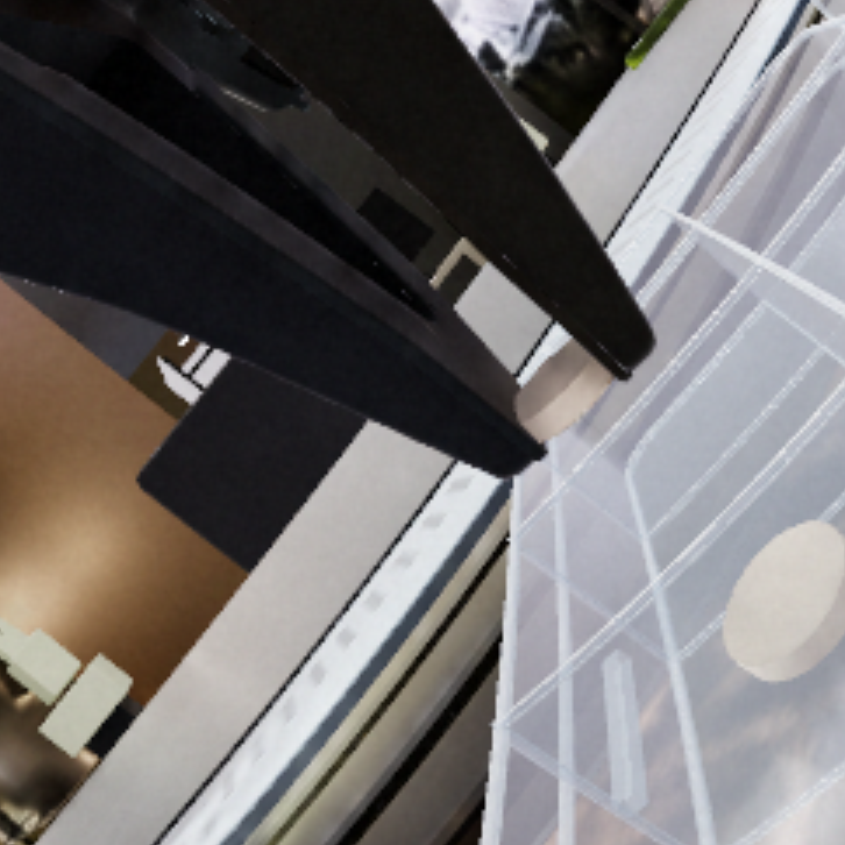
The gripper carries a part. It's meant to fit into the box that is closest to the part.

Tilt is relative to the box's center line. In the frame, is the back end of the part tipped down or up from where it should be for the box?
up
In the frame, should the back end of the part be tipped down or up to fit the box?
down
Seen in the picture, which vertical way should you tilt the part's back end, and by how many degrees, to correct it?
Down, 6°
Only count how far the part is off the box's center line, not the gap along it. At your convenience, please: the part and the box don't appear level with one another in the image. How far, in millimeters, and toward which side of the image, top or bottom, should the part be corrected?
Toward the top, 4.8 mm
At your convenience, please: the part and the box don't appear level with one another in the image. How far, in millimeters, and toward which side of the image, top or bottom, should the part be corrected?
Toward the top, 4.8 mm
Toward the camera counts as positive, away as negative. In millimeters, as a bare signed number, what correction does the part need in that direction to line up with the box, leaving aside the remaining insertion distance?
-2.8
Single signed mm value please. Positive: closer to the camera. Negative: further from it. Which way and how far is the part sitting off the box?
2.8
